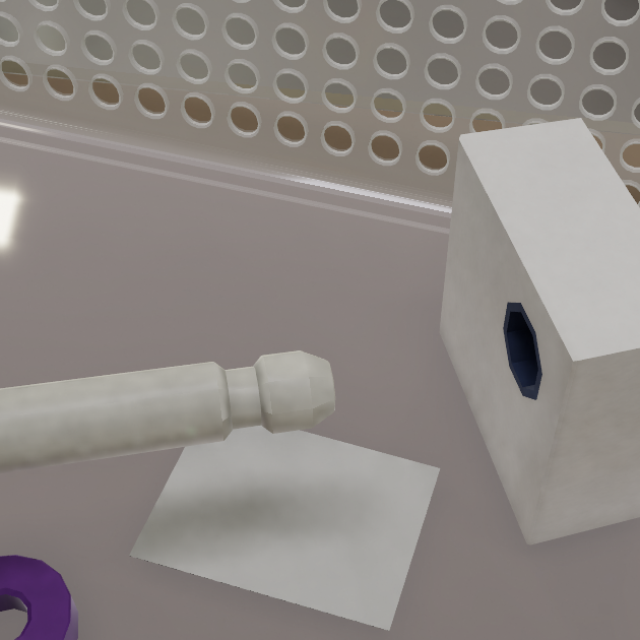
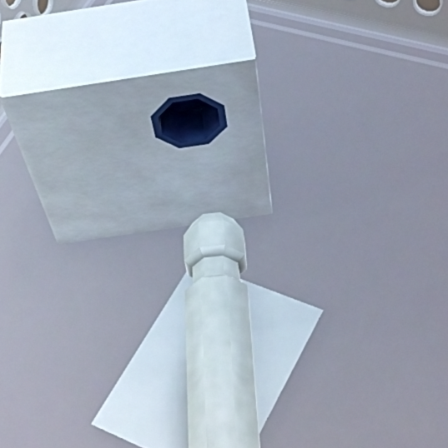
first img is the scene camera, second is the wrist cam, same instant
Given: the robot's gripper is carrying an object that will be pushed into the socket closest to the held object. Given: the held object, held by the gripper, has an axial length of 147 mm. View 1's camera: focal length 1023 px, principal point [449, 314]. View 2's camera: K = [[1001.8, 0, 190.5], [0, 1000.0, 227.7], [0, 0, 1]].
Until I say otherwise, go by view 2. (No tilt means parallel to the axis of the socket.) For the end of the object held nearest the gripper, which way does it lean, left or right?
left

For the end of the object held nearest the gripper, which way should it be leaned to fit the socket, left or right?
right

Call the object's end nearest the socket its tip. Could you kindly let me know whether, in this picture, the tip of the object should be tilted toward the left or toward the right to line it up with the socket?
The tip should be tilted toward the left.

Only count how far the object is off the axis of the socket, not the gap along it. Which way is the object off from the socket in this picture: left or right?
right

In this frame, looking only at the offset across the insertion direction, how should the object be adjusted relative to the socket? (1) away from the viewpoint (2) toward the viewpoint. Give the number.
1

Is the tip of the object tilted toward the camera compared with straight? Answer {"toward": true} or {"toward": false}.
{"toward": false}

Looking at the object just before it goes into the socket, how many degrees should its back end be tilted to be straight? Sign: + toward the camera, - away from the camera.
-1.8°

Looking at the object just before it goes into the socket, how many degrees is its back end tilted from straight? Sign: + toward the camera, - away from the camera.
+1.8°
